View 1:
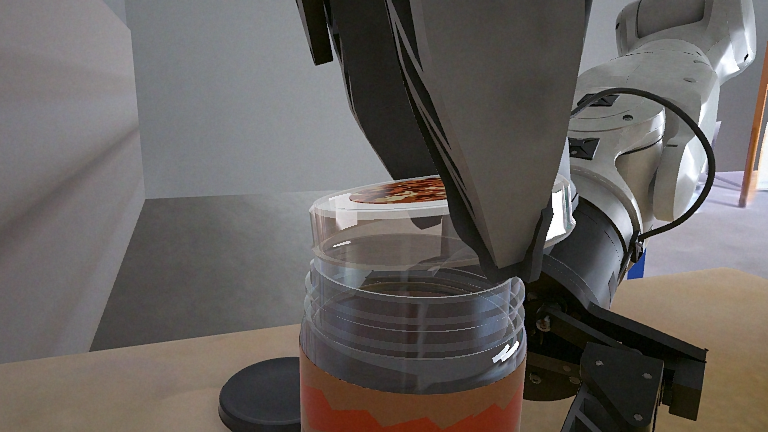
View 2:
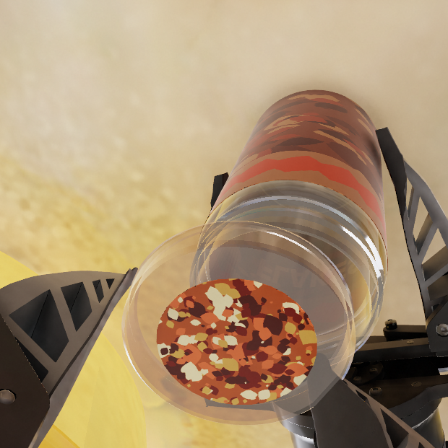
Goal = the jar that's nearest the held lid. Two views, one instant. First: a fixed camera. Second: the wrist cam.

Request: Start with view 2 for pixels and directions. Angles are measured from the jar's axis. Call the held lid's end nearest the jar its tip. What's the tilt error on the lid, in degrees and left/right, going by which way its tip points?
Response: 6.7° left
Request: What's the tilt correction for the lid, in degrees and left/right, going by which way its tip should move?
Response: 6.7° right
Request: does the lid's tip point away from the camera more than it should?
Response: yes
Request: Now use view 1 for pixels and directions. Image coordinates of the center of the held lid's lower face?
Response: [439, 233]
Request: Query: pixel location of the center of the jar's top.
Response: [414, 259]
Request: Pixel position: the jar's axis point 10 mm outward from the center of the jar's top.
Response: [415, 225]
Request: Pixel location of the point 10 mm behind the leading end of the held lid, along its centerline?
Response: [435, 195]
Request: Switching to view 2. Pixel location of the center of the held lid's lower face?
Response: [238, 320]
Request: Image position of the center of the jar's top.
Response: [279, 306]
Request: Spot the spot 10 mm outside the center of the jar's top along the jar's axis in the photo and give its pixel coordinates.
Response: [275, 327]
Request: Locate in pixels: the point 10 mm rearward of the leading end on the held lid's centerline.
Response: [236, 342]
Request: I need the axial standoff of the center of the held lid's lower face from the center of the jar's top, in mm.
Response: 10.2
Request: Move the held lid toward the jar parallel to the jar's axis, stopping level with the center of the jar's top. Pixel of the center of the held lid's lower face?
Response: [245, 299]
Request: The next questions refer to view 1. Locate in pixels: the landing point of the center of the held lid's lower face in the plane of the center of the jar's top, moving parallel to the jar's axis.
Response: [437, 271]
